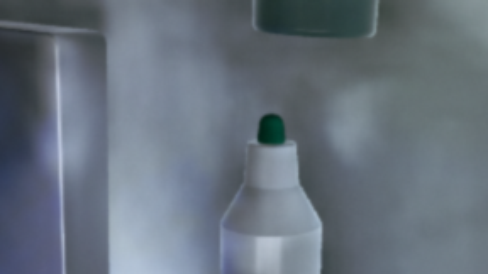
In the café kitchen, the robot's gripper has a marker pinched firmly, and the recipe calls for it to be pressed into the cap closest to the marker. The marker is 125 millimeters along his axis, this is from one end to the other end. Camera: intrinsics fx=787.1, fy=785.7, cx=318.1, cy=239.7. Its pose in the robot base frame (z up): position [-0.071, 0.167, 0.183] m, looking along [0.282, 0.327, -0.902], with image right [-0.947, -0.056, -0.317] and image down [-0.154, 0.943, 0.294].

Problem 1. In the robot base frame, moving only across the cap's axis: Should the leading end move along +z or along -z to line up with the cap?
-z

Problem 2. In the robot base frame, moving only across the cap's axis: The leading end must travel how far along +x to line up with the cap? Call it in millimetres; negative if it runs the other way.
-5.0

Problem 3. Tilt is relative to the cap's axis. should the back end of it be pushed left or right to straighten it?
left

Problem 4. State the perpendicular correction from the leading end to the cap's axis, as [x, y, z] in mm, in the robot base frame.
[-5.0, 0.0, -2.2]

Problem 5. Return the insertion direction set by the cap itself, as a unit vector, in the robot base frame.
[0.00, -1.00, 0.01]

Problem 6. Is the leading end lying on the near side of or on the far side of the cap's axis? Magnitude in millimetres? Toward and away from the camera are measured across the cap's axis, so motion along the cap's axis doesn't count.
Can't tell exactly from this view: somewhere between 6.0 mm to the near side and 6.0 mm to the far side. I'd look again from closer, or from another side.

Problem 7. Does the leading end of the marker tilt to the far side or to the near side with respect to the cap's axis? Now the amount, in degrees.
Far side, 3°

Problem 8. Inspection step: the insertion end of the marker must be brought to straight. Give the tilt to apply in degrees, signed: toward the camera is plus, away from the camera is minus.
3°
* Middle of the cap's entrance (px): (314, 31)
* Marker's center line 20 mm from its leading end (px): (270, 247)
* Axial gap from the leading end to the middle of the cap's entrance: 11.7 mm
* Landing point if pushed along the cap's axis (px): (274, 29)
